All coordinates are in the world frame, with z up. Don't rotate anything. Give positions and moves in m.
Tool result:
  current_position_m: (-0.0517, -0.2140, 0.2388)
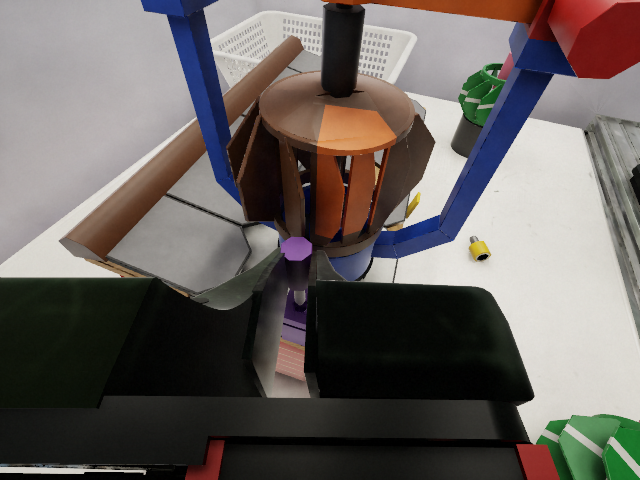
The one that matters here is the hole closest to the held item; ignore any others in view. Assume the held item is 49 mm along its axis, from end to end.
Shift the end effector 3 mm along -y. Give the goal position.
(-0.0517, -0.2170, 0.2388)
